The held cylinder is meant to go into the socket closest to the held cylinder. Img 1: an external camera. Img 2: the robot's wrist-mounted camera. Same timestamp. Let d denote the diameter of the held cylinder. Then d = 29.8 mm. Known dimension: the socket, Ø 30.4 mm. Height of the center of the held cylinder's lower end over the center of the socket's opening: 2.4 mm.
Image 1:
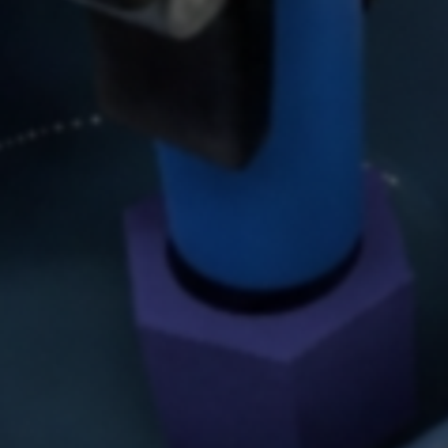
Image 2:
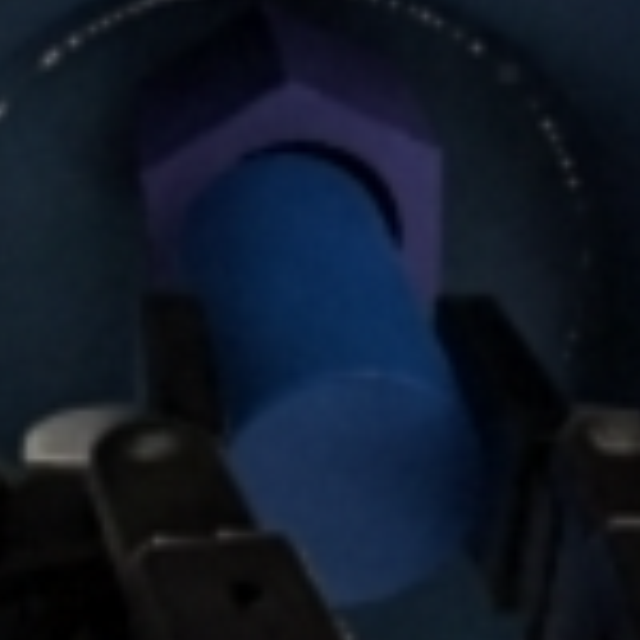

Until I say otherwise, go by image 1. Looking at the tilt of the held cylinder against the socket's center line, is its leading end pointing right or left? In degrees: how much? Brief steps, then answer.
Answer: Leading end at x=267, y=218
10 mm back along its center line: x=263, y=171
If it were straight, that would be at x=260, y=170
The difference has a component of 2.2 px right
At about 6.73 px/mm, that's 2.2 / 6.73 = 0.3 mm
Its tail end leans asin(0.3 / 10) = 2° that way, so its leading end points left
So: 2 degrees left
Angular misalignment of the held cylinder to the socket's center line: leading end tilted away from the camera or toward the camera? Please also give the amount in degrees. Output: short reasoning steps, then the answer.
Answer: Leading end at x=267, y=218
10 mm back along its center line: x=263, y=171
If it were straight, that would be at x=260, y=170
The difference has a component of 1.3 px toward the camera
At about 4.57 px/mm, that's 1.3 / 4.57 = 0.3 mm
Its tail end leans asin(0.3 / 10) = 2° that way, so its leading end points away from the camera
So: 2 degrees away
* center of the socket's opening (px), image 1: x=264, y=240
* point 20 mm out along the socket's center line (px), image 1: x=250, y=143
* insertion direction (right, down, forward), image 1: [0.02, 0.67, 0.74]
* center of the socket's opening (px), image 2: x=295, y=241
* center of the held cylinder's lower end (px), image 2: x=279, y=252
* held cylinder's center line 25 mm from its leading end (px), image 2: x=304, y=337
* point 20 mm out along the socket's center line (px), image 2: x=314, y=311
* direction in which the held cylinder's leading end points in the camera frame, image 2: [-0.03, -0.47, 0.88]
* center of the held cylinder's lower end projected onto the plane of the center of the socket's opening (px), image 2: x=277, y=244
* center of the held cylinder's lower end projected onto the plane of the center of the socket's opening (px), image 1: x=268, y=229
